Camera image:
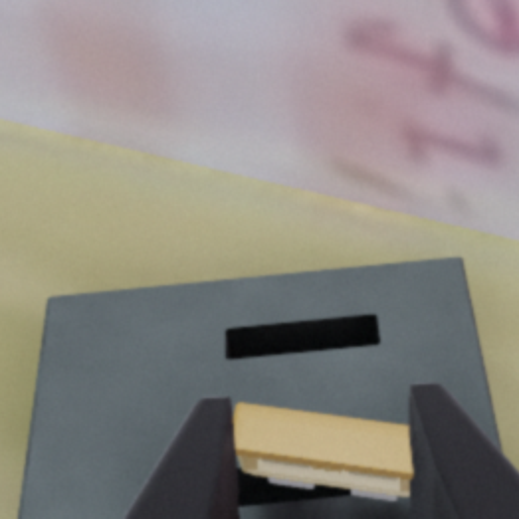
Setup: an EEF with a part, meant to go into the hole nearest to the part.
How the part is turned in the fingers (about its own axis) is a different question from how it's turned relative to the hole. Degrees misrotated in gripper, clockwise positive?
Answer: +12°

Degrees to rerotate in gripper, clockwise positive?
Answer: -12°

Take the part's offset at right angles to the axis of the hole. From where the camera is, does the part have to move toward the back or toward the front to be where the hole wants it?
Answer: back

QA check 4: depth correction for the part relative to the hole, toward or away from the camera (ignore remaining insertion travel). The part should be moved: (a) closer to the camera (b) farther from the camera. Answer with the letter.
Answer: b

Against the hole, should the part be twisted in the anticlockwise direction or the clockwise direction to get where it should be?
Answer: anticlockwise

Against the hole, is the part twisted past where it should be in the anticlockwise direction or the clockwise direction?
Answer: clockwise

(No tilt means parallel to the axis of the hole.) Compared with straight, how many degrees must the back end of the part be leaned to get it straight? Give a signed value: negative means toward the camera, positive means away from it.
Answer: +11°

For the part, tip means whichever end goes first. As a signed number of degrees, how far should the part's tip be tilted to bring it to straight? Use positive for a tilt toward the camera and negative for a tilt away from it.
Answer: +11°

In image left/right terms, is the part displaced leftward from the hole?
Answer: No

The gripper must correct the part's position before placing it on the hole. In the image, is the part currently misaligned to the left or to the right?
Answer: To the right

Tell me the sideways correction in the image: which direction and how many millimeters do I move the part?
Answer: Left, 2.1 mm
